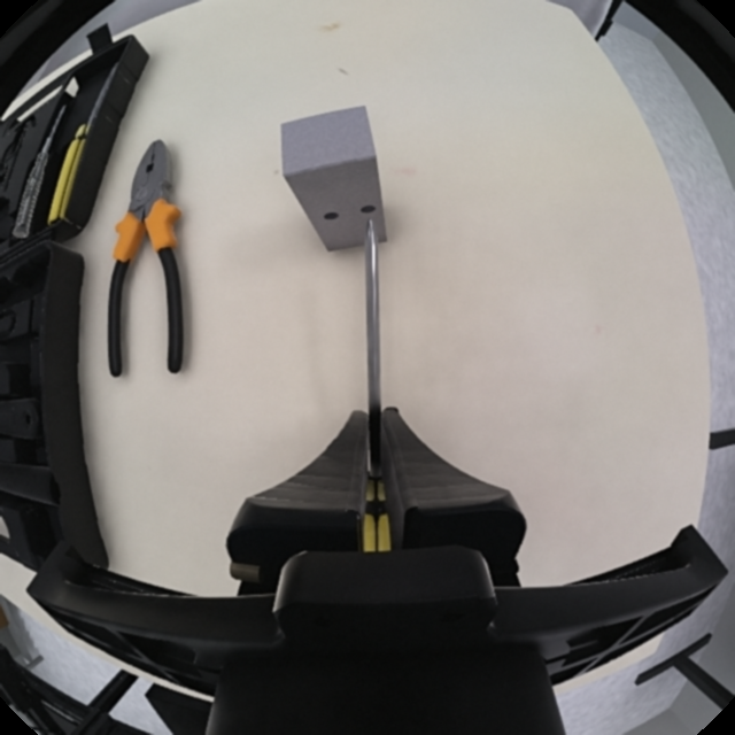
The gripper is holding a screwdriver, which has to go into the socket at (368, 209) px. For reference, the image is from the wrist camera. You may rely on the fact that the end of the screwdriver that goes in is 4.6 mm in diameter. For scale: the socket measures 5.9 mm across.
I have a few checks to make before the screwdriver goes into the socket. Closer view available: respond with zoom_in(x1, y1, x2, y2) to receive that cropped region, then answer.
zoom_in(320, 150, 470, 300)
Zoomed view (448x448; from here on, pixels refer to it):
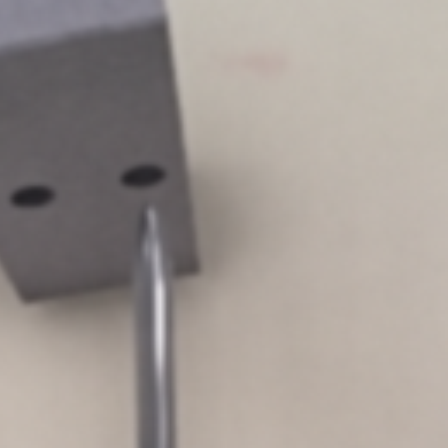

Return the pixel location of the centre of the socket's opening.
x=143, y=176

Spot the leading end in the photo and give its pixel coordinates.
x=150, y=204

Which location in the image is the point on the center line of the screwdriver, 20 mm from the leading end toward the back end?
x=154, y=368

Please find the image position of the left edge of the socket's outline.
x=120, y=180

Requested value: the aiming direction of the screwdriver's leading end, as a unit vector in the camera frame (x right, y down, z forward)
[-0.02, -0.99, -0.13]

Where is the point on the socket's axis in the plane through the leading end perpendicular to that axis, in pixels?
x=153, y=238

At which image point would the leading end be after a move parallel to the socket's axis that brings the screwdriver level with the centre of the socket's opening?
x=139, y=140

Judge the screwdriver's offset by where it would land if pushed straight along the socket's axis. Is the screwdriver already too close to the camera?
Yes

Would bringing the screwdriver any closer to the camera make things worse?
Yes

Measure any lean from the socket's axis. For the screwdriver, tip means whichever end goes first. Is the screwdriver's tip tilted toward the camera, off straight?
Yes.

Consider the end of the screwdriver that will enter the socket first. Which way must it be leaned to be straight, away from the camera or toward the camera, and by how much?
Away from the camera, 10.1°

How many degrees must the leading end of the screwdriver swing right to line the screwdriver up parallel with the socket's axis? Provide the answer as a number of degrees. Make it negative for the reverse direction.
-7.5

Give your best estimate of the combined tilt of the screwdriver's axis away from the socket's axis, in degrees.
12.6 degrees
